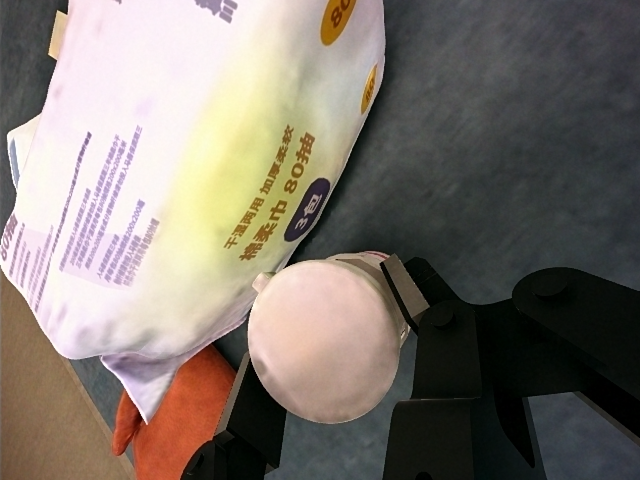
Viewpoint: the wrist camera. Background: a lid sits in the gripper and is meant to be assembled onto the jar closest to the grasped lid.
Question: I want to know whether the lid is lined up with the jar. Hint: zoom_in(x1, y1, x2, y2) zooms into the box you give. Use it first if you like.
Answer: zoom_in(220, 200, 440, 420)
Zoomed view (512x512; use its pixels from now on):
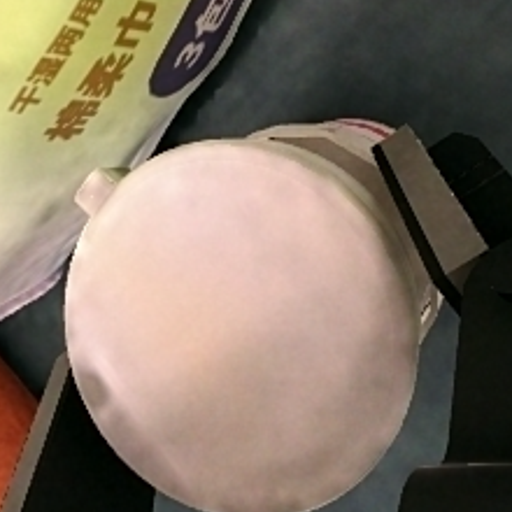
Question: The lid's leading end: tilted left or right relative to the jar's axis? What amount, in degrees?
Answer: Left, 6°
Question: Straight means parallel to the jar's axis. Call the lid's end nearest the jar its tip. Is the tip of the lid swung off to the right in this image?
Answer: No.
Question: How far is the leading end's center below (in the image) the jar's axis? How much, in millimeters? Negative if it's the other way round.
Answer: 1
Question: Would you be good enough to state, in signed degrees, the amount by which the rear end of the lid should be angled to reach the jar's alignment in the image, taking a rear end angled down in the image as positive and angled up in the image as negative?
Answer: +6°
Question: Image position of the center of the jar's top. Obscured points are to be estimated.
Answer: (297, 263)
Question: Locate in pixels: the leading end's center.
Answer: (250, 302)
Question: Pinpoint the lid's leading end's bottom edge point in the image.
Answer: (245, 471)
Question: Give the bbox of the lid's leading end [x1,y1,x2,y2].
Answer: [105, 138, 421, 473]
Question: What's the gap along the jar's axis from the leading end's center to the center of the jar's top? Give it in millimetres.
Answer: 18 mm
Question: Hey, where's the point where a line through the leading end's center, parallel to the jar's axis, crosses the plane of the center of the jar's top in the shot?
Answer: (288, 268)
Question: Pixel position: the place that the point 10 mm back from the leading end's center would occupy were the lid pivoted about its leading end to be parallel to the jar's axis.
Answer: (224, 326)
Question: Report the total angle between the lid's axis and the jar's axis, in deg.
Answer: 9°
